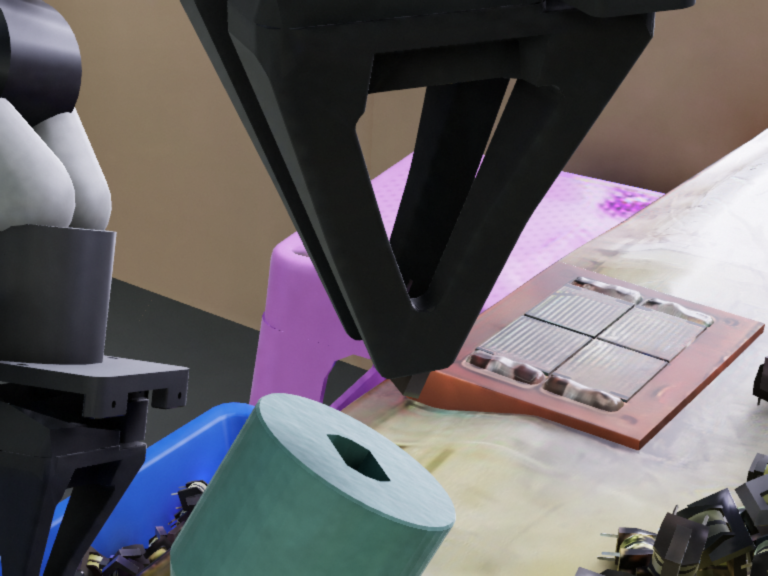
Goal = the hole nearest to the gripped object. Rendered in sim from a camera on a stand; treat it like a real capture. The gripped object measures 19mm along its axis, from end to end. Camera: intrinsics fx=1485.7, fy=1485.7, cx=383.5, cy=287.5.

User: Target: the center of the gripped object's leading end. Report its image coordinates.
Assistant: (395, 378)
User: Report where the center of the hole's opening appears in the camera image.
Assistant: (358, 457)
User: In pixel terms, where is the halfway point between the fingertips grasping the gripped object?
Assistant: (398, 353)
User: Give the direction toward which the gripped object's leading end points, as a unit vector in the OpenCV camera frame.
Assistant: [-0.39, 0.88, 0.26]
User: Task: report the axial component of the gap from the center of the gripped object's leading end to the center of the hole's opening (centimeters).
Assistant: 1.75
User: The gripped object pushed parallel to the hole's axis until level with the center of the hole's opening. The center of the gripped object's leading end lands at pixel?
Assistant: (349, 452)
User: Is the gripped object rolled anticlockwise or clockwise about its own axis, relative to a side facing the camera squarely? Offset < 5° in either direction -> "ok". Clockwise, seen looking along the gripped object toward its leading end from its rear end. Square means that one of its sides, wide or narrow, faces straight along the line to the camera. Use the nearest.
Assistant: anticlockwise
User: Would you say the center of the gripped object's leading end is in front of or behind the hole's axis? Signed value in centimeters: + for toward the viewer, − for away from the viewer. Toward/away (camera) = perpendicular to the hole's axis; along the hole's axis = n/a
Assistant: 0.05
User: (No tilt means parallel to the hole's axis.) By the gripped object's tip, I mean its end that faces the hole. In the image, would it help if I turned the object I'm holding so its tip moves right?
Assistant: No
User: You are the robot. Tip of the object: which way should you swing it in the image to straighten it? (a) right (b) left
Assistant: b
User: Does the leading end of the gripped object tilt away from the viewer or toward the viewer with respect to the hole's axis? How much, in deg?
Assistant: 4° away
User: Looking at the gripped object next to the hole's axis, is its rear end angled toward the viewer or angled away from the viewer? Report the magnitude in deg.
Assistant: 4° toward
